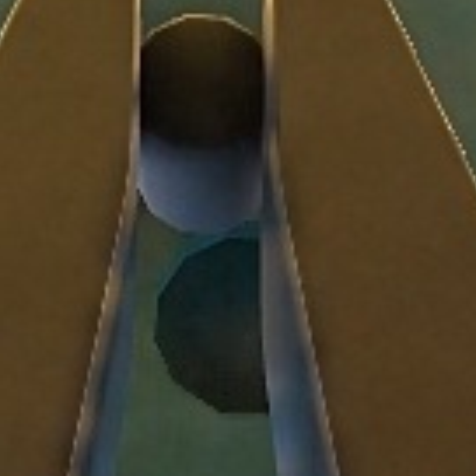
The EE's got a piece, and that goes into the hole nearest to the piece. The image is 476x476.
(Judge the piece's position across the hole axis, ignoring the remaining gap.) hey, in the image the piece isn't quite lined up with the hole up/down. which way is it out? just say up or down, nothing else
up

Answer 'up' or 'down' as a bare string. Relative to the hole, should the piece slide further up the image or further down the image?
down

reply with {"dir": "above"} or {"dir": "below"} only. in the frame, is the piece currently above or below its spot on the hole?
{"dir": "above"}

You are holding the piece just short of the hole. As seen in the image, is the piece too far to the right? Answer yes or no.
No

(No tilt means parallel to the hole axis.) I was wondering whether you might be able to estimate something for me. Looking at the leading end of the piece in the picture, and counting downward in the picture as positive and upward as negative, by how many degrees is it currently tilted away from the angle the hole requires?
+11°

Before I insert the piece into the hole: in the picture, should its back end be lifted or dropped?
Dropped

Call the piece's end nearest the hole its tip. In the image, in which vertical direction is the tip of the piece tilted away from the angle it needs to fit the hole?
Down
